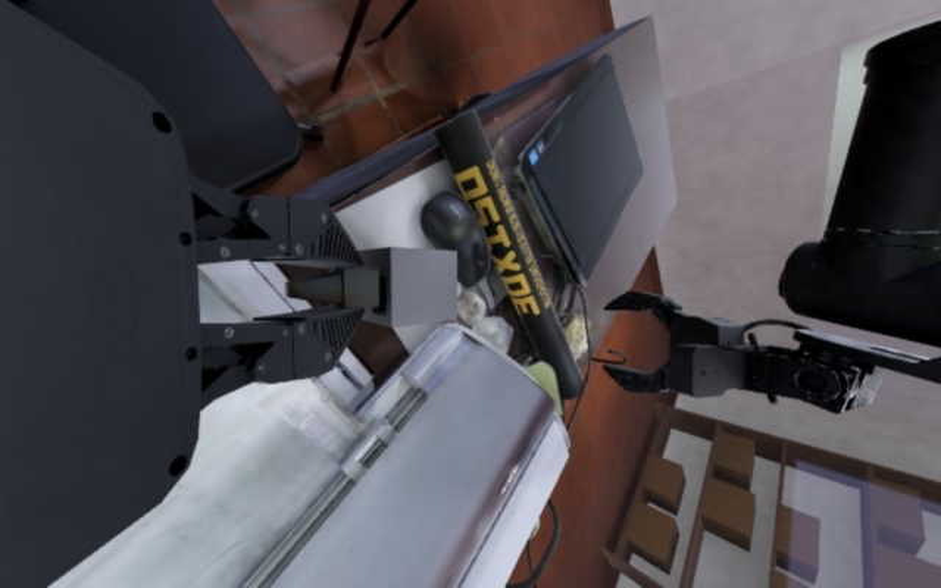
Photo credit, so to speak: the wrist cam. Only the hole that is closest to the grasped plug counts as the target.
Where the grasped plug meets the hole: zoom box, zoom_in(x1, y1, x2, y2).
zoom_in(210, 190, 400, 380)
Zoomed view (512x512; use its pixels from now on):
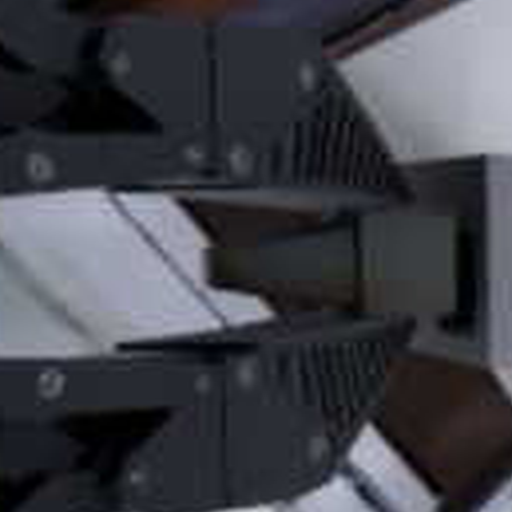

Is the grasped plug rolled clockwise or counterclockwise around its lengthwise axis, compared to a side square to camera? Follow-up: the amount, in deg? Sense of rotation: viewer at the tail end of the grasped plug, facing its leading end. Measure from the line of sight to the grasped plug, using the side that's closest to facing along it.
clockwise, 5 degrees

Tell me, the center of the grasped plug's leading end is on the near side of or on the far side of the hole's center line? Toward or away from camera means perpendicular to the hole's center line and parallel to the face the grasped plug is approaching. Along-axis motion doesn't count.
near side

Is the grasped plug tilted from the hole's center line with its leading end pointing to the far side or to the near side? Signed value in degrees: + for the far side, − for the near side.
-4

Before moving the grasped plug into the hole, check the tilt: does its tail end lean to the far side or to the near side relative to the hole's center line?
far side

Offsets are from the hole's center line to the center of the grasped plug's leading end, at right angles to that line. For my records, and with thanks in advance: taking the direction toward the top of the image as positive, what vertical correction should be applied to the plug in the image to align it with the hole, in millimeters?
-6.1 mm

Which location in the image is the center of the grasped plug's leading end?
(440, 259)

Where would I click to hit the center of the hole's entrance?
(455, 283)

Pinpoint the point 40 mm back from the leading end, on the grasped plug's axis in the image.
(254, 266)

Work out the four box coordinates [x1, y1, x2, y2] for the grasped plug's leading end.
[425, 207, 456, 314]

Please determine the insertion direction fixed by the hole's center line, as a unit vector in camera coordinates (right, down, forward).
[0.73, -0.04, 0.68]

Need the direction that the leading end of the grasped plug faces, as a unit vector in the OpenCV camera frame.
[0.78, -0.05, 0.63]

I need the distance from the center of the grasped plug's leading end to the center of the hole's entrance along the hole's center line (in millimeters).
5.3 mm

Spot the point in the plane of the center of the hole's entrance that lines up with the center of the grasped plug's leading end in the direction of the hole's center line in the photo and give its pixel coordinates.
(461, 258)
